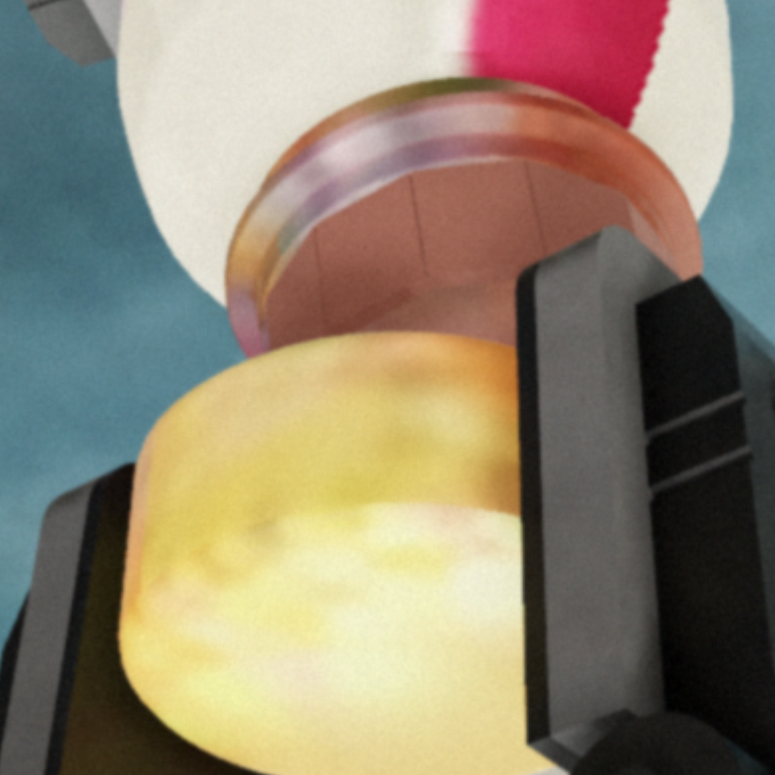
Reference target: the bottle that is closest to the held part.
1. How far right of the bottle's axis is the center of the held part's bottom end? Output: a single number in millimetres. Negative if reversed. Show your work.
Leading end at (401, 478), bottle at (492, 427)
Gap along the axis ≈ 4.9 mm
Pushed straight on, it lands at (394, 431)
Its miss has a component of 97.7 px left
Scale that way ≈ 13.27 px/mm
Offset = 97.7 / 13.27 = 7.4 mm
=> -7.4
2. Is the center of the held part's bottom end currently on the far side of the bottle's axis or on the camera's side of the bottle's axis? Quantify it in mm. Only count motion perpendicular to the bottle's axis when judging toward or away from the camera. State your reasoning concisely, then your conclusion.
Leading end at (401, 478), bottle at (492, 427)
Gap along the axis ≈ 4.9 mm
Pushed straight on, it lands at (394, 431)
Its miss has a component of 13.6 px towards the camera
Scale that way ≈ 9.24 px/mm
Offset = 13.6 / 9.24 = 1.5 mm
=> 1.5 mm to the camera's side
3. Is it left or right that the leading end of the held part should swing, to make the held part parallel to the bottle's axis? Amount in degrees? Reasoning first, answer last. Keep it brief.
Leading end at (401, 478)
10 mm back along its center line: (398, 596)
If it were straight, that would be at (417, 584)
The difference has a component of 21.0 px left
At about 14.3 px/mm, that's 21.0 / 14.3 = 1.5 mm
Its tail end leans asin(1.5 / 10) = 9° that way, so its leading end points right
=> 9° left
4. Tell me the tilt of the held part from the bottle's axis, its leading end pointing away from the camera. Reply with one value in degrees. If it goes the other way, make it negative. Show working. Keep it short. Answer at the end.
Leading end at (401, 478)
10 mm back along its center line: (398, 596)
If it were straight, that would be at (417, 584)
The difference has a component of 10.8 px away from the camera
At about 9.3 px/mm, that's 10.8 / 9.3 = 1.2 mm
Its tail end leans asin(1.2 / 10) = 7° that way, so its leading end points towards the camera
=> -7
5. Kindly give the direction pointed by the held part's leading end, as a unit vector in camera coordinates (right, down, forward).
[0.02, -0.73, 0.68]
